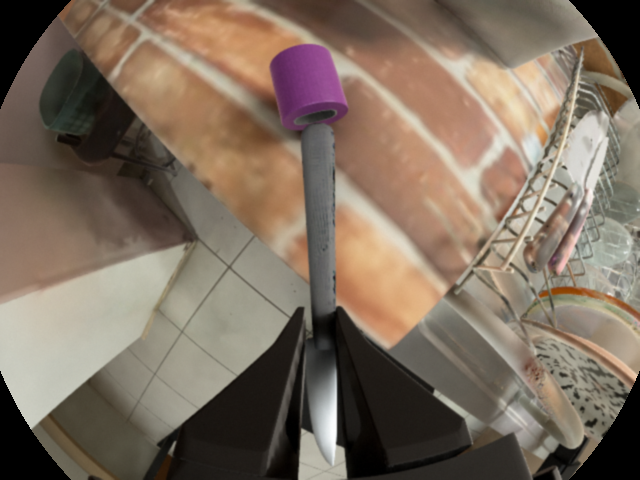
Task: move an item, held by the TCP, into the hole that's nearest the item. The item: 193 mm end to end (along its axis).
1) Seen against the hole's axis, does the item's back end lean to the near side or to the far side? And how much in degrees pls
8.4° to the near side
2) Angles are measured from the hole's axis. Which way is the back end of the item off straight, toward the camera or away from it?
Toward the camera, by 8.4°.
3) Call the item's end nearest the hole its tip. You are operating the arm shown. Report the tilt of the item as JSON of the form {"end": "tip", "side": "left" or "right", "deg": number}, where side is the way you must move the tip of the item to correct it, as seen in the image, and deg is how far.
{"end": "tip", "side": "left", "deg": 10.8}
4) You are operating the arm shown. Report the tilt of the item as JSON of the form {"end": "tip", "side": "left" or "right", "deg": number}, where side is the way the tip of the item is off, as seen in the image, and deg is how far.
{"end": "tip", "side": "right", "deg": 10.8}
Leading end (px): (317, 124)
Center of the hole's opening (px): (315, 117)
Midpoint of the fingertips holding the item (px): (319, 316)
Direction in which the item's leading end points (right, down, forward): [-0.03, -1.00, 0.00]
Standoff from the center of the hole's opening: 4.1 mm
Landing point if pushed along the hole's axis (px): (315, 117)
